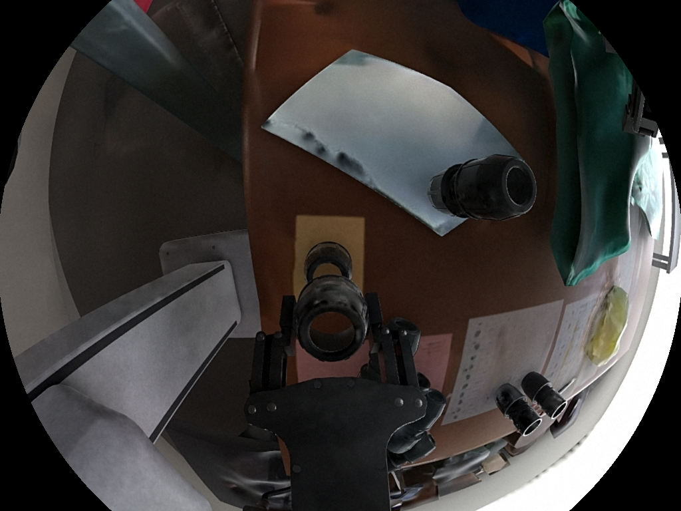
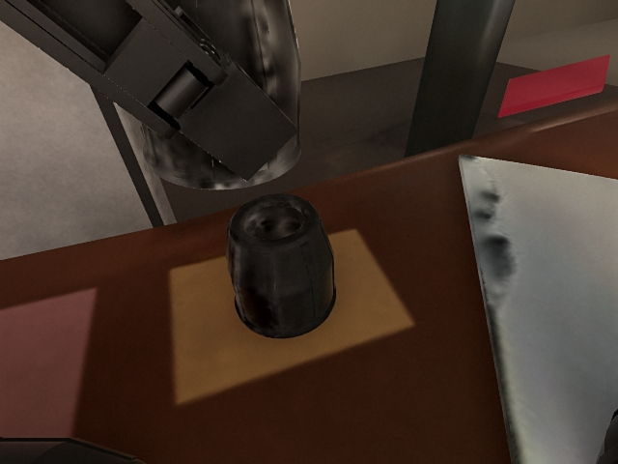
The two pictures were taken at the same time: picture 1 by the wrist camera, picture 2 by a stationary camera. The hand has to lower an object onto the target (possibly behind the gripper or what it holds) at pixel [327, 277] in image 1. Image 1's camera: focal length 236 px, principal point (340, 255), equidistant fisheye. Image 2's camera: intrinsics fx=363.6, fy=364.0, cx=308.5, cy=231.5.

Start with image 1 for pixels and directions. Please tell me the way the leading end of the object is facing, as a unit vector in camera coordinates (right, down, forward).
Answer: [-0.04, -0.08, 1.00]
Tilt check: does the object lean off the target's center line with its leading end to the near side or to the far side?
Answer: far side
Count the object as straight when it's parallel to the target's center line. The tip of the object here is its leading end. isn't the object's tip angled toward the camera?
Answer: no
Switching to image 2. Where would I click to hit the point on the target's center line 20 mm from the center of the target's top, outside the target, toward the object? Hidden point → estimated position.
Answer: (266, 172)
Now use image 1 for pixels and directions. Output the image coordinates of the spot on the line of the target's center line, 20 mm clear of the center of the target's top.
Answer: (327, 285)
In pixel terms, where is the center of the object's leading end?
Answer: (331, 307)
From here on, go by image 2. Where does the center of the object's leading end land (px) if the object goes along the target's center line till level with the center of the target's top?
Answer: (244, 229)
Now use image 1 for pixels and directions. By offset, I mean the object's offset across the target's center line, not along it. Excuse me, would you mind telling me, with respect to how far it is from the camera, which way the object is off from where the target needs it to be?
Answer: Too far from the camera
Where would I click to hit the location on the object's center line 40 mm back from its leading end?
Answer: (331, 329)
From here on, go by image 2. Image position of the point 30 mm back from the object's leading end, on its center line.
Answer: (214, 42)
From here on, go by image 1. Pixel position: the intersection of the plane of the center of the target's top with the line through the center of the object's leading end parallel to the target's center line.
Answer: (331, 291)
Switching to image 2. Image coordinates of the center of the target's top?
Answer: (273, 217)
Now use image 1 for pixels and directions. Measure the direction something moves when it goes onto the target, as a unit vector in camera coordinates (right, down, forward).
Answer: [-0.04, -0.19, 0.98]
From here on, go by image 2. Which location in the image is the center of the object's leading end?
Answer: (225, 149)
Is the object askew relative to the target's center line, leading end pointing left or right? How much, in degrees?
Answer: left, 6°
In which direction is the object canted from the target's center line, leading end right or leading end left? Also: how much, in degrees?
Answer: left, 6°
